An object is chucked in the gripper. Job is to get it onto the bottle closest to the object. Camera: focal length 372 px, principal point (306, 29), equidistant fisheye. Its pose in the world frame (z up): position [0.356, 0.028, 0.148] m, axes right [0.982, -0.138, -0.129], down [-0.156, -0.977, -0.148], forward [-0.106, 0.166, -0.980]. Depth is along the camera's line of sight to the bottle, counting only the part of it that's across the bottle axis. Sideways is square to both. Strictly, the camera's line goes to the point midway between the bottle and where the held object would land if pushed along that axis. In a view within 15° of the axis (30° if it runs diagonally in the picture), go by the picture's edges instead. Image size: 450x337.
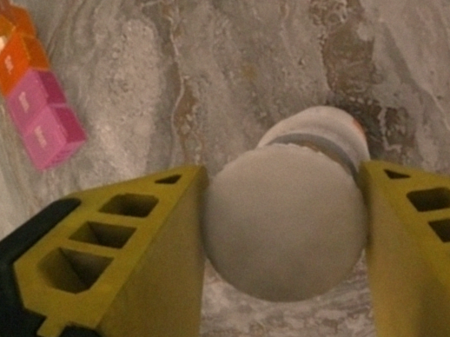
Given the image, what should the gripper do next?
Tilt the object's tail end 5° left and 12° farther from the camera, pivoting on its leading end. Shift the object 6 mm closer to the camera. Then push it straight on.
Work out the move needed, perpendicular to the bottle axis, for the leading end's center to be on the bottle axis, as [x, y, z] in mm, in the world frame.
[4.1, 4.2, 0.0]
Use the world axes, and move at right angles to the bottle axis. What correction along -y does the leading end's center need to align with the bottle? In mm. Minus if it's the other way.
-4
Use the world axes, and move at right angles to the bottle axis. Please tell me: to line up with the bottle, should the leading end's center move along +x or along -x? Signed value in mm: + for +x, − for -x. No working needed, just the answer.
4
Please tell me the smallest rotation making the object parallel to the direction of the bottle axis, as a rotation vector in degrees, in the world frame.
[7, -12, 0]
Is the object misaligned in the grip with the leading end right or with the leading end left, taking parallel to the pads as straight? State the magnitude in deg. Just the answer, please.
0°
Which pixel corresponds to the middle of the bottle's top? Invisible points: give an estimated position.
(302, 189)
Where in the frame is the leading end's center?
(283, 216)
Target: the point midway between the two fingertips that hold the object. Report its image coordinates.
(282, 180)
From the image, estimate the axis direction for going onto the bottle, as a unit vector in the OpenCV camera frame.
[0.13, 0.15, 0.98]
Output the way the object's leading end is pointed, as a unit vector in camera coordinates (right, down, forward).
[-0.05, 0.30, 0.95]
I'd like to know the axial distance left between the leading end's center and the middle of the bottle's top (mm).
12
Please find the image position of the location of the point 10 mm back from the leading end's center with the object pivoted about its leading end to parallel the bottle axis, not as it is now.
(276, 229)
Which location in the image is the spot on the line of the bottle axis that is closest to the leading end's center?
(295, 201)
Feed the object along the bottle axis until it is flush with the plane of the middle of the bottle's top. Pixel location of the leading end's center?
(291, 203)
